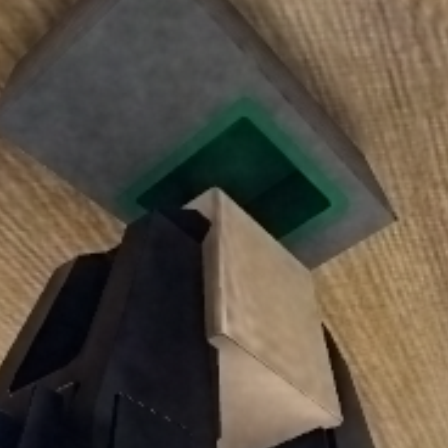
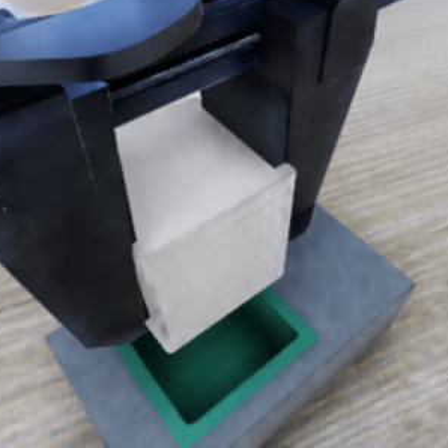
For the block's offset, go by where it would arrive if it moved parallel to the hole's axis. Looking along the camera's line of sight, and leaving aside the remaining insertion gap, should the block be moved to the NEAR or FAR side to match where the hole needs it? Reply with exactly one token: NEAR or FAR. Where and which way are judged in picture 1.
NEAR
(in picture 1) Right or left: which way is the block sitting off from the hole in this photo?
left
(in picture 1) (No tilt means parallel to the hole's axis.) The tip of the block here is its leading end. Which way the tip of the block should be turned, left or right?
It should be turned to the left.
